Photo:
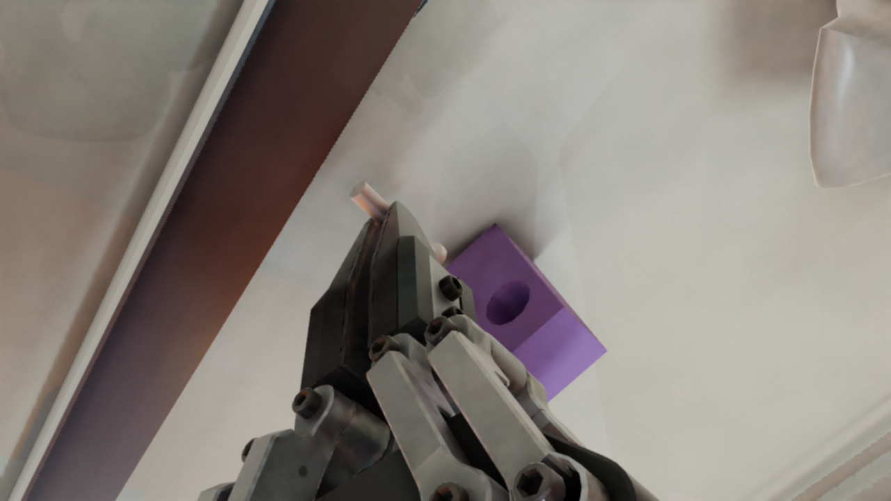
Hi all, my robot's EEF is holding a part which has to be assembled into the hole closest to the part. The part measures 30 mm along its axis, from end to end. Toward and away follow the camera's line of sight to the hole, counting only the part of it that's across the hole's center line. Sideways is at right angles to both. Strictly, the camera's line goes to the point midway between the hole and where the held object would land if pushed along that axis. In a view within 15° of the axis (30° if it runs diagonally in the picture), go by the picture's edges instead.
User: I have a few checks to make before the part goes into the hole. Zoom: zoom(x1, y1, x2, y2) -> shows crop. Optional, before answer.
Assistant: zoom(350, 120, 660, 430)
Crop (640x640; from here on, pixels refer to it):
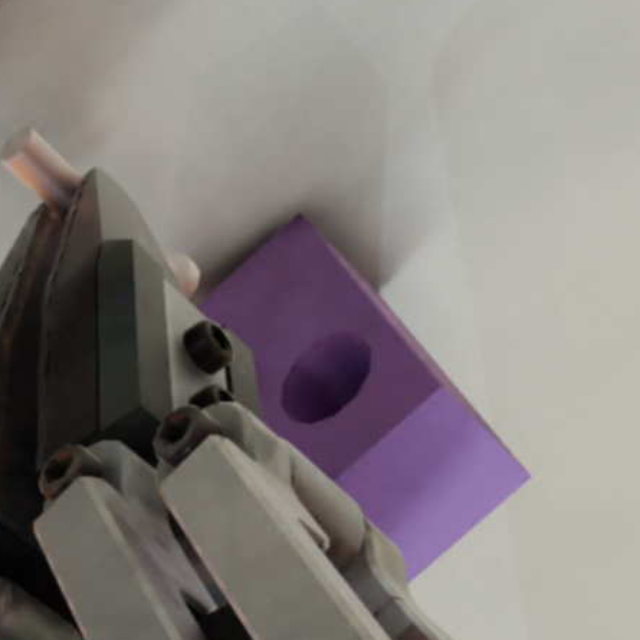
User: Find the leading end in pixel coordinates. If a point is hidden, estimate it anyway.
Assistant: [170, 292]
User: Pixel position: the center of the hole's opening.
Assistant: [325, 377]
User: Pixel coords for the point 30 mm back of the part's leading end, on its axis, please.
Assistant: [15, 144]
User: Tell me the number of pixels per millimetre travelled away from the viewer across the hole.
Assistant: 4.4
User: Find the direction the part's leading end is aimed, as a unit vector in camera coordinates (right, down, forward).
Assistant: [0.62, 0.61, 0.49]
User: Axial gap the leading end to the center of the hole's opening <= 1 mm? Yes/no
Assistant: No
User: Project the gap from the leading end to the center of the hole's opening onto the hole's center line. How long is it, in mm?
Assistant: 30.3 mm
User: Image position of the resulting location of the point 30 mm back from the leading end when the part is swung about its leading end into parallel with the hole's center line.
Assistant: [15, 150]
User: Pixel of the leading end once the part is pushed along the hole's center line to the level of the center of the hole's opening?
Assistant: [303, 414]
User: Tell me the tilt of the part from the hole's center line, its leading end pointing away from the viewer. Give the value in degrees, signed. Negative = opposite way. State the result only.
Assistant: -3
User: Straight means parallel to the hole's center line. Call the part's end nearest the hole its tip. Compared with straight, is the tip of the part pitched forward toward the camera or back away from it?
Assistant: The tip is pitched forward toward the camera.
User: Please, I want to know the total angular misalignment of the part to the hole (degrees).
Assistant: 3°
